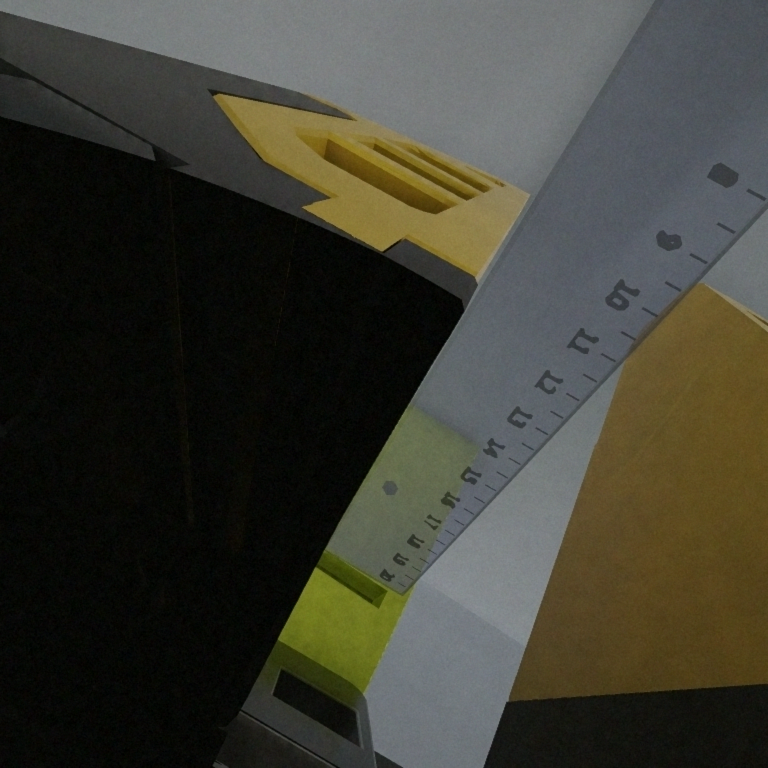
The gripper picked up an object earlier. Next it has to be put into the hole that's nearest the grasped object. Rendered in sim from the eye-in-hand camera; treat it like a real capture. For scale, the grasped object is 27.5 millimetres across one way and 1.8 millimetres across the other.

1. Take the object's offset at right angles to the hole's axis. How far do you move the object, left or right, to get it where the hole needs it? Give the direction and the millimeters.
3.6 mm left
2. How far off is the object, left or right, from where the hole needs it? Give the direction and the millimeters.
3.6 mm right
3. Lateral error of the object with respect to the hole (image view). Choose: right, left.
Right
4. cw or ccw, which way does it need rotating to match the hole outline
cw
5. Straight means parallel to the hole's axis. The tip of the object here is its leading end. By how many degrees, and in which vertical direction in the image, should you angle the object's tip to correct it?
14° up
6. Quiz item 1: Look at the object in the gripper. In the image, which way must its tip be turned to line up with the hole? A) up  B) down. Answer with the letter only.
A
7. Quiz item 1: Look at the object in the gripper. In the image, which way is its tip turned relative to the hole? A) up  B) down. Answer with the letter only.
B
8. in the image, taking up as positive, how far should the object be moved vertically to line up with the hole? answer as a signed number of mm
+2.3 mm
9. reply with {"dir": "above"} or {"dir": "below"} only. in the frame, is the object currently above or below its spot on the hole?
{"dir": "below"}
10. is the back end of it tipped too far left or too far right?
right
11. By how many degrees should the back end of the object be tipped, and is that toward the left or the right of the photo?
7°, toward the left.
